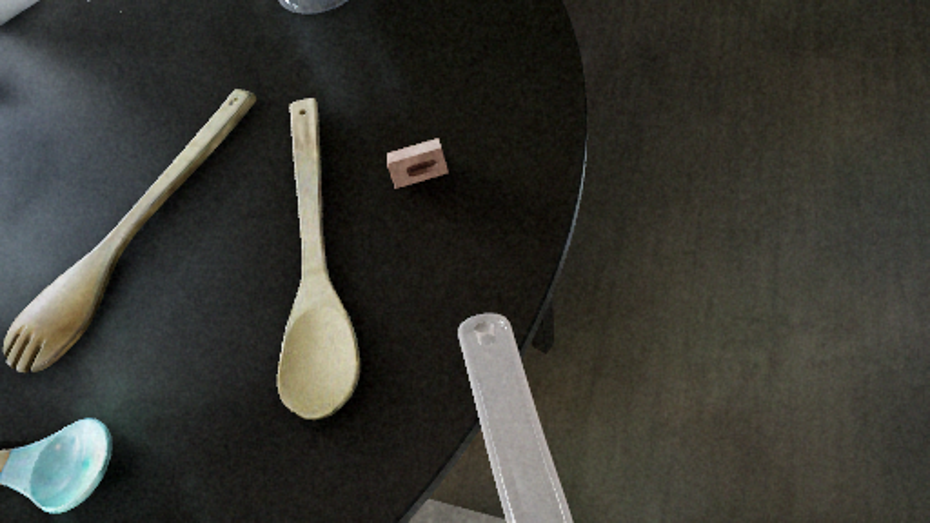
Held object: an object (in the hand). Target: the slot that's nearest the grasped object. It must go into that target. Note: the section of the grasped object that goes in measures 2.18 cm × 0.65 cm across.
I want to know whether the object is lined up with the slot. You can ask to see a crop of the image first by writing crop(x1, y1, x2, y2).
crop(220, 70, 610, 460)
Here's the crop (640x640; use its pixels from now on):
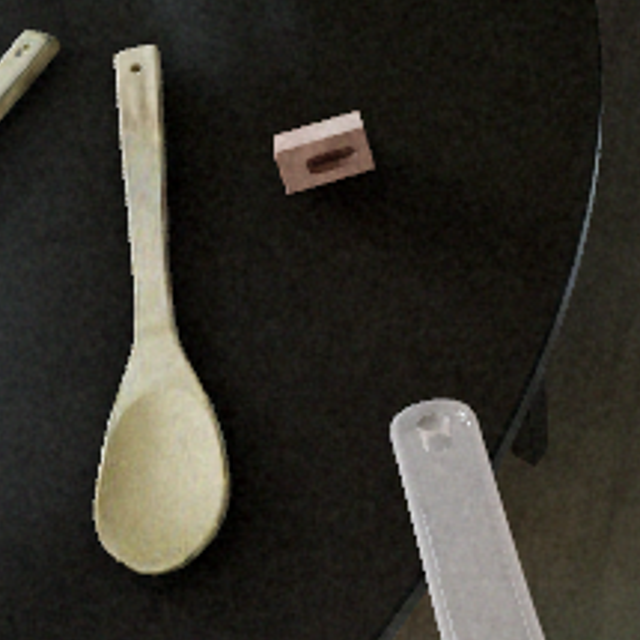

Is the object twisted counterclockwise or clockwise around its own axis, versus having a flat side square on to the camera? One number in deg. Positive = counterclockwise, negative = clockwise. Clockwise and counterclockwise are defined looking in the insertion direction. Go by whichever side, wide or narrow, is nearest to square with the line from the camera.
-5

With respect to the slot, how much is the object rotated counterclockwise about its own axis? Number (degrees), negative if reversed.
-5

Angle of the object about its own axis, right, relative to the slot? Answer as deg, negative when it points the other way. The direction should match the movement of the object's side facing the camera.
5

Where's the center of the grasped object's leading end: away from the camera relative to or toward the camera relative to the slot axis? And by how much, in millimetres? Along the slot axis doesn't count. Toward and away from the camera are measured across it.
toward, 1 mm

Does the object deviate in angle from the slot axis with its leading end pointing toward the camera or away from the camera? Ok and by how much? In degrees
toward, 1°

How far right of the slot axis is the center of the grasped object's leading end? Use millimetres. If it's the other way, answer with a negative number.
13
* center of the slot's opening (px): x=331, y=160
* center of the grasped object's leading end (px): x=428, y=407
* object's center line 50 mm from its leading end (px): x=462, y=526
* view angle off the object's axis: 32°
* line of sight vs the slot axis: 16°
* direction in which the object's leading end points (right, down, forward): [-0.12, -0.43, 0.90]

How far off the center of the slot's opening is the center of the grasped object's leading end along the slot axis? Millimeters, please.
Can't tell exactly from this far: about 222 to 273 mm. A closer look would settle it.
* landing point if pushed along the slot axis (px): x=358, y=152
